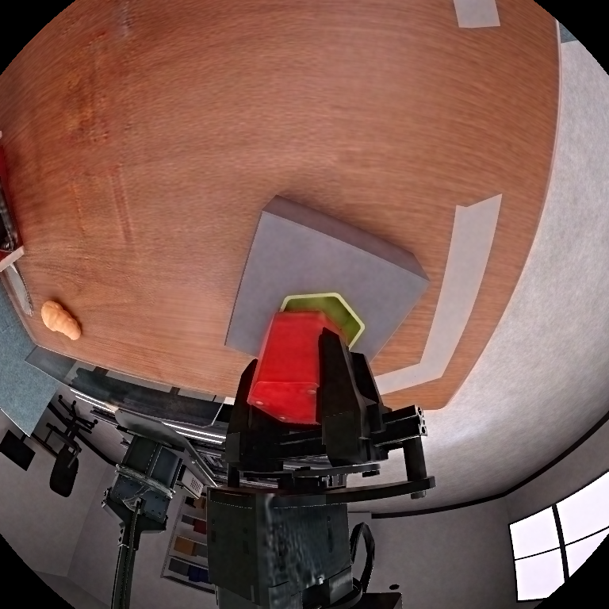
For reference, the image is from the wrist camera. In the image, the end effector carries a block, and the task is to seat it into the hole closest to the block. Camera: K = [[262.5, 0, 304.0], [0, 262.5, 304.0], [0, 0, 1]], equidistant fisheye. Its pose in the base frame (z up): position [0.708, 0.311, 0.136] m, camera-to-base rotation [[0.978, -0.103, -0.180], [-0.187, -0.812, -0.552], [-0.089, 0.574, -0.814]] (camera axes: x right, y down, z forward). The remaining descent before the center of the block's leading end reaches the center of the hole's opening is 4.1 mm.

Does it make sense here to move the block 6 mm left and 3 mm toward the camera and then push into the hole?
No. That move goes the wrong way. Tilt the block's back end 6° toward the camera, pivoting on its leading end. Shift the block 6 mm right and 3 mm toward the camera. Then push it straight in.
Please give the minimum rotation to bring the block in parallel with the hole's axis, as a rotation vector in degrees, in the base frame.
[-6, 2, 0]
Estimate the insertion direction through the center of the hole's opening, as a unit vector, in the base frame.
[0.00, 0.00, -1.00]
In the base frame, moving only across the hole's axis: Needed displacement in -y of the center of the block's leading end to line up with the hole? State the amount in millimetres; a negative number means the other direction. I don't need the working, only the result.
-2
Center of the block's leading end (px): [304, 338]
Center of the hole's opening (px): [317, 330]
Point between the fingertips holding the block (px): [298, 356]
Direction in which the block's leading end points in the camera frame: [0.11, -0.66, 0.74]
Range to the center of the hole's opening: 13.7 cm
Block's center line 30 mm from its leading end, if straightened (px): [298, 384]
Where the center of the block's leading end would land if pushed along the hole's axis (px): [305, 333]
